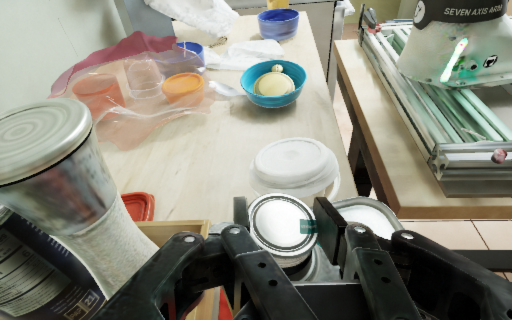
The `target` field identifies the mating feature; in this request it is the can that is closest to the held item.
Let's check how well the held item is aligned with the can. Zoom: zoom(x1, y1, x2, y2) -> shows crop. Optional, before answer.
zoom(210, 170, 340, 300)
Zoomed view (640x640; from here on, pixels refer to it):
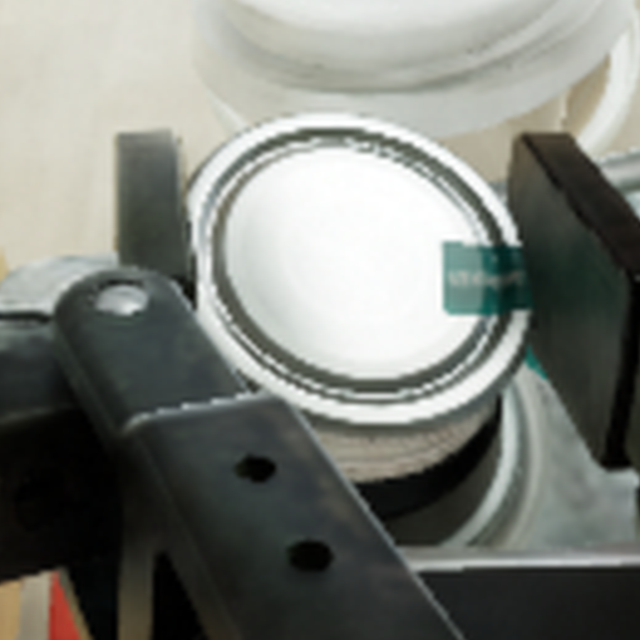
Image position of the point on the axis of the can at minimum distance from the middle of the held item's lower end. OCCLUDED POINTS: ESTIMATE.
[348, 332]
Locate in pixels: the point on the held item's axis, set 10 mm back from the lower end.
[350, 269]
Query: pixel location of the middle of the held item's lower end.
[333, 314]
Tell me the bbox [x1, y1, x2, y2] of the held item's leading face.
[158, 171, 506, 486]
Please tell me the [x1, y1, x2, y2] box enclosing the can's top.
[196, 244, 505, 525]
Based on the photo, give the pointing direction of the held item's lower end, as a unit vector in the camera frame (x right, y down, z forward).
[-0.14, 0.71, 0.69]
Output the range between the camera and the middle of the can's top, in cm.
18.2 cm
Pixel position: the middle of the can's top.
[349, 373]
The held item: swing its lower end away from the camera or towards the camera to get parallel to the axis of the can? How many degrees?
towards, 1°
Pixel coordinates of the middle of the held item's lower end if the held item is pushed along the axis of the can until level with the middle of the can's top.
[335, 356]
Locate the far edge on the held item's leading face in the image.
[329, 171]
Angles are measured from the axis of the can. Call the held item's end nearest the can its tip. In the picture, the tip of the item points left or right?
left
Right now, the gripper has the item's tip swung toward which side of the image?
Left
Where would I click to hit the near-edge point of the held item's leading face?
[339, 486]
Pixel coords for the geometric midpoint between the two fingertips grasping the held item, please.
[338, 204]
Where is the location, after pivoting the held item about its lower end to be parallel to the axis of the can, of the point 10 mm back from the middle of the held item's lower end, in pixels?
[331, 267]
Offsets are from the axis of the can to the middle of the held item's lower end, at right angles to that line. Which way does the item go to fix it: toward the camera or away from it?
Toward the camera, 2 mm.
